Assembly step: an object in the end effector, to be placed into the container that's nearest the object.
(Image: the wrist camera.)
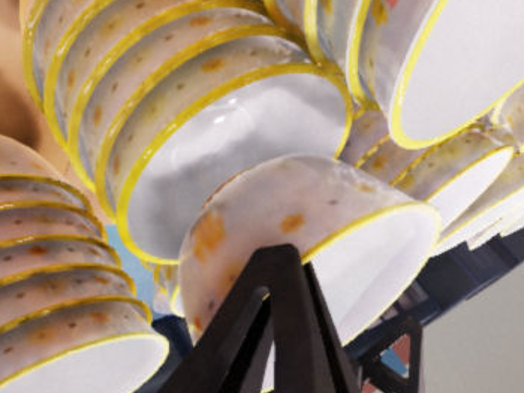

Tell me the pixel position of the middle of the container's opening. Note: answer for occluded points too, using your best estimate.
(246, 181)

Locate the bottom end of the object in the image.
(249, 212)

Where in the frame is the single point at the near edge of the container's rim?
(200, 111)

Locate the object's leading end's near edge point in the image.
(224, 180)

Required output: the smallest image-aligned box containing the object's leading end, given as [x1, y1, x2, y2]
[192, 160, 300, 257]

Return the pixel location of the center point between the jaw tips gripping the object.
(282, 252)

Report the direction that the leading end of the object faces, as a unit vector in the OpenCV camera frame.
[-0.56, -0.71, 0.43]

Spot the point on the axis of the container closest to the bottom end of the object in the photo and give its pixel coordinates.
(253, 191)

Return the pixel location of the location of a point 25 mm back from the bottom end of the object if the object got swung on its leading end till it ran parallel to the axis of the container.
(276, 252)

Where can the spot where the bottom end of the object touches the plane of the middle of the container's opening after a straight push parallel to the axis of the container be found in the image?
(242, 202)

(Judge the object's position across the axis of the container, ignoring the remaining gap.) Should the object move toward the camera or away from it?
toward

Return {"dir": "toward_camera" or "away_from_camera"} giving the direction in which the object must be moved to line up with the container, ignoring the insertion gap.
{"dir": "toward_camera"}

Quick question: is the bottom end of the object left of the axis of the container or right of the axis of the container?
Left

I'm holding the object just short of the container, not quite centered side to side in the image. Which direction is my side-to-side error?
Leftward.

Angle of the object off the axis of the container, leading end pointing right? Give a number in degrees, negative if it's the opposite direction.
-4

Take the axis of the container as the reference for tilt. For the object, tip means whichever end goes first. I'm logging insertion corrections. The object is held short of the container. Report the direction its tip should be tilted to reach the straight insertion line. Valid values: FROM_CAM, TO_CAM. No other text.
TO_CAM

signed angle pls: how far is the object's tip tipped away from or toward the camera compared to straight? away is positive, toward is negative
+8°

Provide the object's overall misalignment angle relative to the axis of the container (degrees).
9
